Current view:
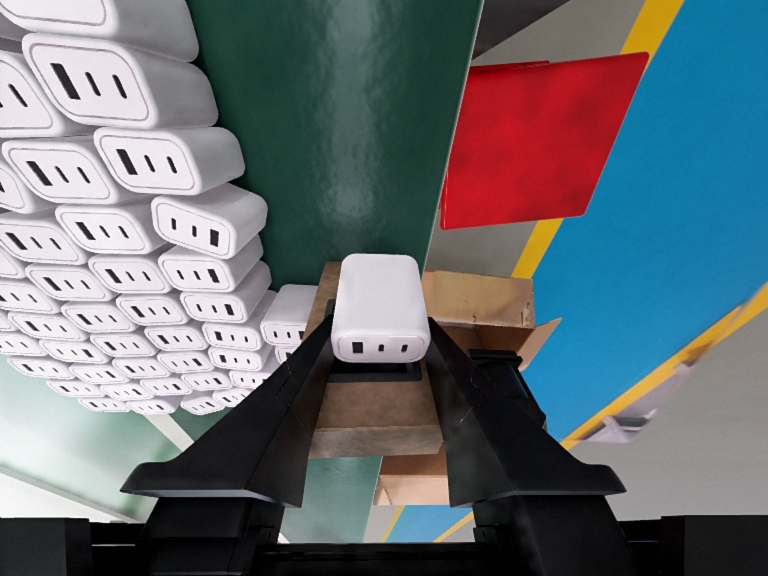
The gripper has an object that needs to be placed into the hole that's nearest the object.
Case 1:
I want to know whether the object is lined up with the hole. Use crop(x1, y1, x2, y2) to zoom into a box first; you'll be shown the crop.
crop(250, 220, 480, 450)
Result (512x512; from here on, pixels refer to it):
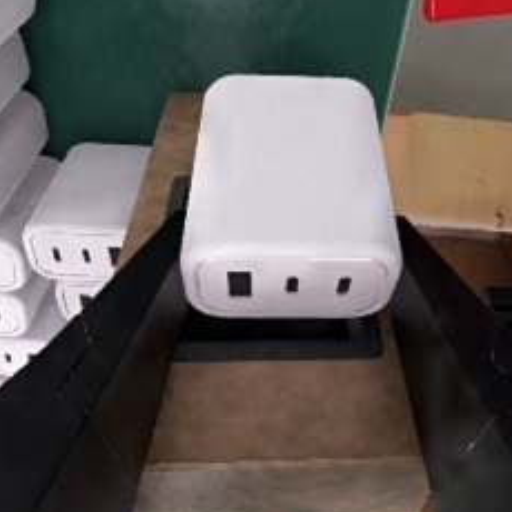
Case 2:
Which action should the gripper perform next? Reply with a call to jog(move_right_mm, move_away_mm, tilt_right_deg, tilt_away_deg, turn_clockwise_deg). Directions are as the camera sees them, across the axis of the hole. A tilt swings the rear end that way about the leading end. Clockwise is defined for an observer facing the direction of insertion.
jog(-6.5, 0.5, -1, 11, -1)
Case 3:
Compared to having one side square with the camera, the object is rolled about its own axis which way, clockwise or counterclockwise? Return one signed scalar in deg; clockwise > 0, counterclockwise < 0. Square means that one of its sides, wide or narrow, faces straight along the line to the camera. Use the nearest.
-4.0
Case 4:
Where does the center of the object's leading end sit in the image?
[287, 225]
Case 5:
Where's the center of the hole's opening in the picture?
[261, 251]
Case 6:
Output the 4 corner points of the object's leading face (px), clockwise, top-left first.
[224, 151], [346, 154], [366, 320], [208, 319]
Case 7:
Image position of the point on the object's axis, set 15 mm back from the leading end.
[289, 189]
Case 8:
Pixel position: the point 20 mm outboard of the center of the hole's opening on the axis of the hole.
[262, 195]
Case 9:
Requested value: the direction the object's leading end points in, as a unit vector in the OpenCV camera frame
[-0.06, 0.68, 0.73]
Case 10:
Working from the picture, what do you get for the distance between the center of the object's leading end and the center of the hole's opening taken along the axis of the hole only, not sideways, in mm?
10
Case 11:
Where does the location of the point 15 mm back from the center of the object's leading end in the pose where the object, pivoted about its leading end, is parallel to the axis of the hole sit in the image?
[289, 180]
